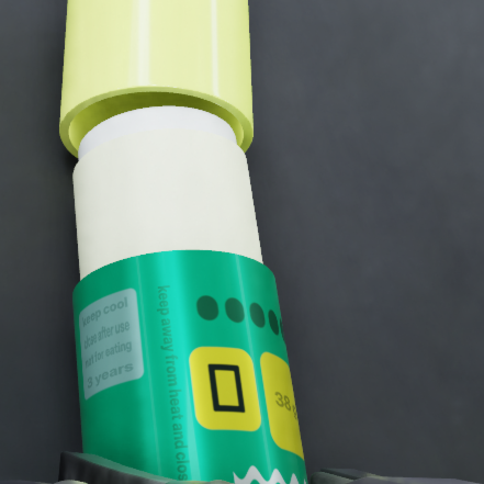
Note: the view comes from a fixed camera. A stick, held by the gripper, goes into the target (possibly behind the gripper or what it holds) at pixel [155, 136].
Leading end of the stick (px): [156, 144]
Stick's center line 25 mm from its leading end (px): [172, 291]
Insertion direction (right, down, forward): [0.09, -0.86, 0.51]
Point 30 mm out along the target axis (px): [153, 313]
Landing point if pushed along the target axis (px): [156, 133]
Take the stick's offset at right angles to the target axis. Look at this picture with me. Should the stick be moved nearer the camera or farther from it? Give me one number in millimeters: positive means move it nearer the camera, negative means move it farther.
-0.9 mm
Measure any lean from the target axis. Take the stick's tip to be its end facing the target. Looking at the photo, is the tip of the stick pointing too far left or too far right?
It's pointing too far left.
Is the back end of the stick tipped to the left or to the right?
right
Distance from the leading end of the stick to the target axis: 1.0 mm
